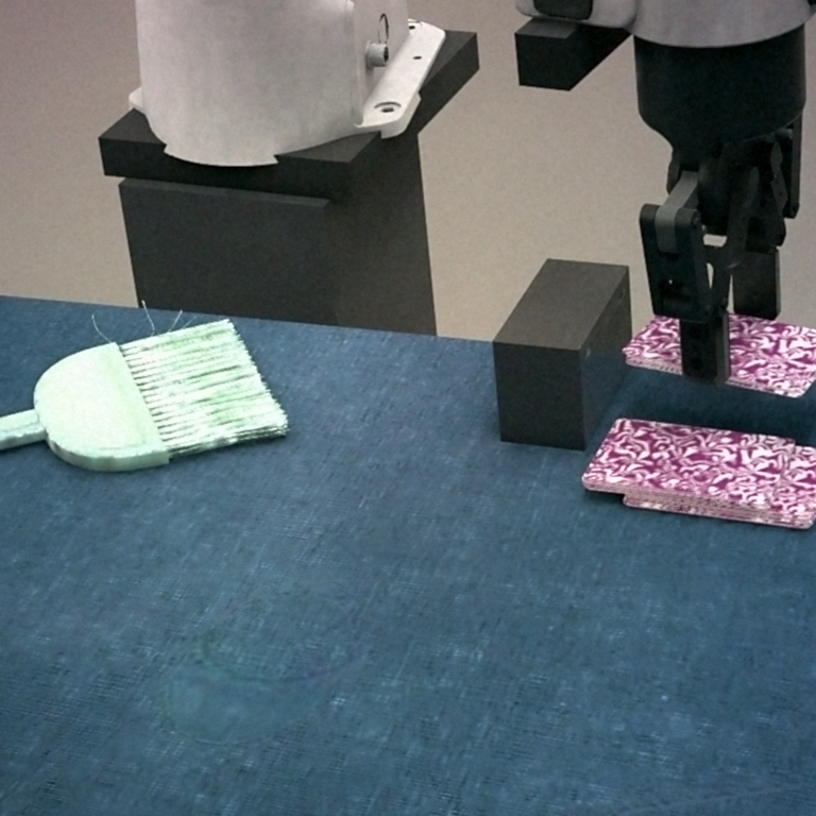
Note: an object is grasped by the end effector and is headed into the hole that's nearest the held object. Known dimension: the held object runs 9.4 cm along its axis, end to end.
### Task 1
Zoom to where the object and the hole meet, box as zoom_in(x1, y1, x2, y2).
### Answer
zoom_in(476, 130, 816, 470)
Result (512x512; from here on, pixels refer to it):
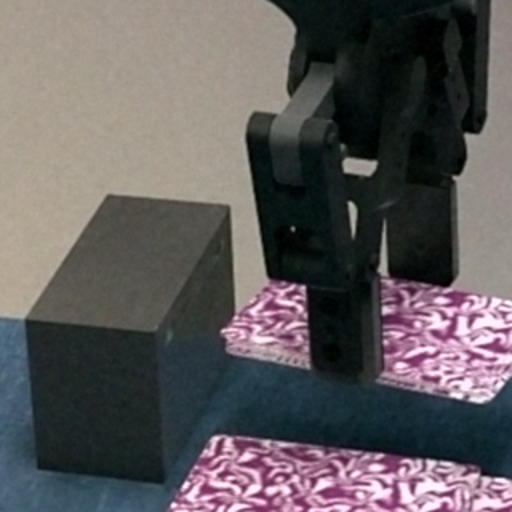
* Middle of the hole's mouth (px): [195, 289]
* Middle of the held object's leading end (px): [252, 301]
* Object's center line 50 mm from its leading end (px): [398, 330]
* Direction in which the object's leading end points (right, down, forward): [-0.88, -0.20, 0.44]
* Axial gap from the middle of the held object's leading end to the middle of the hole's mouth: 18.8 mm
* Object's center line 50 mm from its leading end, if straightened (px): [405, 316]
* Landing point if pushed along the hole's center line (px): [196, 295]
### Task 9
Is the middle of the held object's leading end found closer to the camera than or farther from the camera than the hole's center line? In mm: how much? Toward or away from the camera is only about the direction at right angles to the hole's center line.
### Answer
Farther, 1.7 mm
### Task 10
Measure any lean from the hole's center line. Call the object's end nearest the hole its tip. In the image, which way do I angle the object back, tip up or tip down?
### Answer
Tip down
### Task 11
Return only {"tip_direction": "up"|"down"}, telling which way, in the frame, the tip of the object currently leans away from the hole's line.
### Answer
{"tip_direction": "up"}
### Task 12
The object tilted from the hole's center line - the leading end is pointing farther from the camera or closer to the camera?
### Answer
Farther
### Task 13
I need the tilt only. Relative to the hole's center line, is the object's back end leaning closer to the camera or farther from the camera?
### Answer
Closer
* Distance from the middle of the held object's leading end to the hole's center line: 2.6 mm
